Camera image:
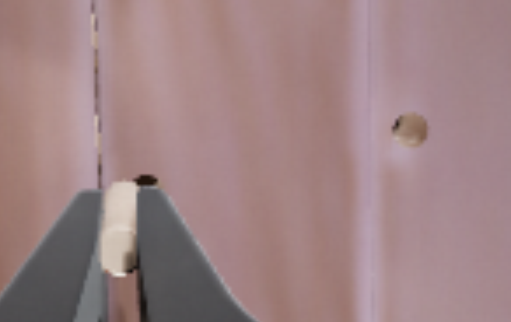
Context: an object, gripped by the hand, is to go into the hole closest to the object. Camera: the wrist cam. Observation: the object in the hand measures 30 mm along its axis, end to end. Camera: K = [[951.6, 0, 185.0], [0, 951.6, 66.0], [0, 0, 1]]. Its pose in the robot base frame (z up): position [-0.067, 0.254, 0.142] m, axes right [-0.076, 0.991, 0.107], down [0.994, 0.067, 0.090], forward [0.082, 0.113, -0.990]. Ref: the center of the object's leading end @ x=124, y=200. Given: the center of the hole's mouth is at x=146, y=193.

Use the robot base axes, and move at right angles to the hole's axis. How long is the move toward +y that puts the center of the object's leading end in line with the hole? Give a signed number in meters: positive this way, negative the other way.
0.0035
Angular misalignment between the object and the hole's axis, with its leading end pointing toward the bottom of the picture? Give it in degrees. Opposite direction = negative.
2.7
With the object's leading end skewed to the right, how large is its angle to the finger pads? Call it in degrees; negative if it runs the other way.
0.0
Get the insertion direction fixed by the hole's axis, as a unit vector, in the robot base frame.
[0.00, 0.00, -1.00]
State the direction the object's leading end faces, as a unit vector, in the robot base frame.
[0.04, 0.06, -1.00]
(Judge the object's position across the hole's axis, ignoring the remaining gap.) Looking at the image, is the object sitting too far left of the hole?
Yes
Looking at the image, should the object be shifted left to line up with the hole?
No
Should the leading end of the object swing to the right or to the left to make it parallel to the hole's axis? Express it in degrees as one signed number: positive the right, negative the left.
-3.5
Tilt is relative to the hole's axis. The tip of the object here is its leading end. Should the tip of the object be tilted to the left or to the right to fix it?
The tip should be tilted to the left.
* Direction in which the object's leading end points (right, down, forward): [-0.05, -0.04, 1.00]
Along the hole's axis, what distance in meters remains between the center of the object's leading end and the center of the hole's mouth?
Hard to tell when looking along the axis: roughly 0.0000 to 0.0130 m. A look from the side would settle it.
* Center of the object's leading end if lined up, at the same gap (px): x=149, y=203
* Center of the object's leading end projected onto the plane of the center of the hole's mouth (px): x=122, y=190
